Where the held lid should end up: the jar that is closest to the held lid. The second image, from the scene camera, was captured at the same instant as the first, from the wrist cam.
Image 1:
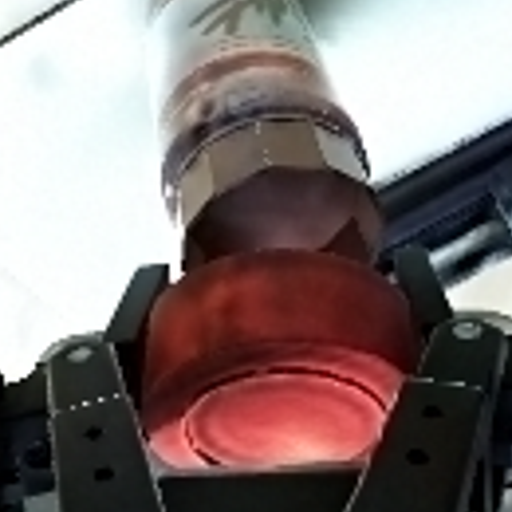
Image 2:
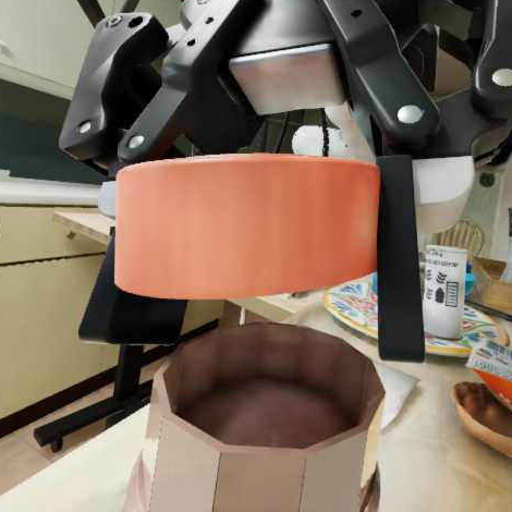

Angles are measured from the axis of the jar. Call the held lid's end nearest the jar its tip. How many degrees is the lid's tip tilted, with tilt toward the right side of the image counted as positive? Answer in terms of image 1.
10°
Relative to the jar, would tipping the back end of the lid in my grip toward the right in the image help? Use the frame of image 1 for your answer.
Yes
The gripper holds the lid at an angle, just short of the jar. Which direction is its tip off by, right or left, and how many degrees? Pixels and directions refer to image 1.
Right, 10 degrees
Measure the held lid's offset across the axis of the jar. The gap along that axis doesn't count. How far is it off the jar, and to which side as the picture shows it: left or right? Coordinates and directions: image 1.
6 mm to the left
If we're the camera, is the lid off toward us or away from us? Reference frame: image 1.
away from us
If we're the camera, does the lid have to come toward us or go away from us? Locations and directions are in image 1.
toward us
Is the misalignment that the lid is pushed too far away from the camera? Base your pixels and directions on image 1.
Yes
